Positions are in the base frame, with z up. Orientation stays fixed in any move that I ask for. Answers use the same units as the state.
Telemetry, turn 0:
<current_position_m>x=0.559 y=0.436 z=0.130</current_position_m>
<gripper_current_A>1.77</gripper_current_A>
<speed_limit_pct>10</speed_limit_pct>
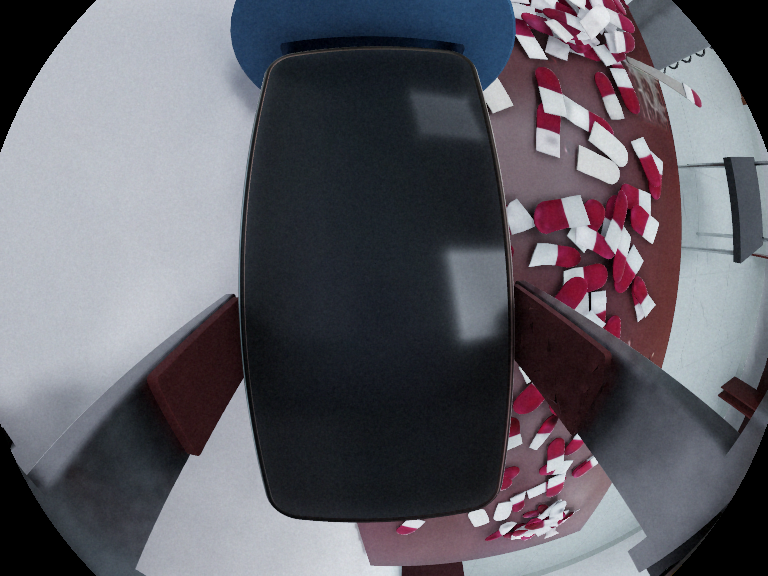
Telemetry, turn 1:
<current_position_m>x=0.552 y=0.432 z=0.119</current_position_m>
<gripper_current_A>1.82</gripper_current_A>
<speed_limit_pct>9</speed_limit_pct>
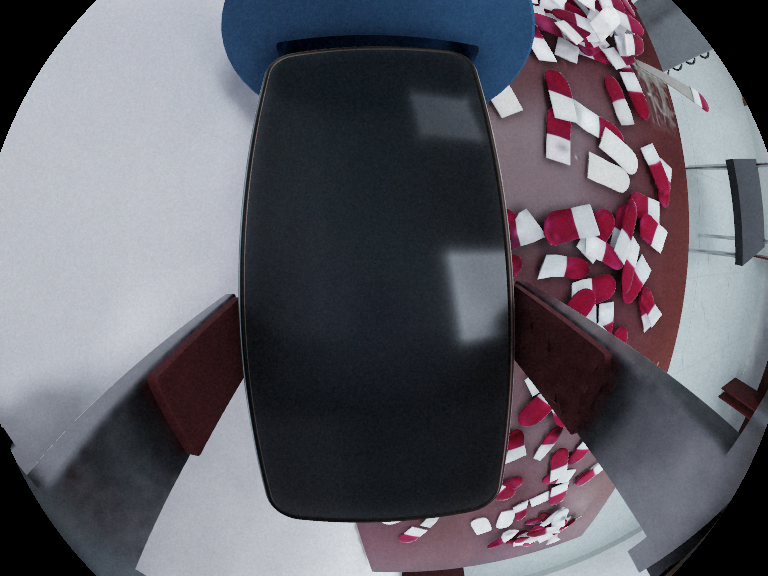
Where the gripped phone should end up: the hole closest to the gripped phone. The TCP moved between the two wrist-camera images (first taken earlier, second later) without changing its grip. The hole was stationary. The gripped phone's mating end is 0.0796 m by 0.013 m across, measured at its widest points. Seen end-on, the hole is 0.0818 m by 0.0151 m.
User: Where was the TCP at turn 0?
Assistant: x=0.559 y=0.436 z=0.130
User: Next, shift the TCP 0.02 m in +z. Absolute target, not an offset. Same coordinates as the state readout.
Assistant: x=0.552 y=0.432 z=0.139
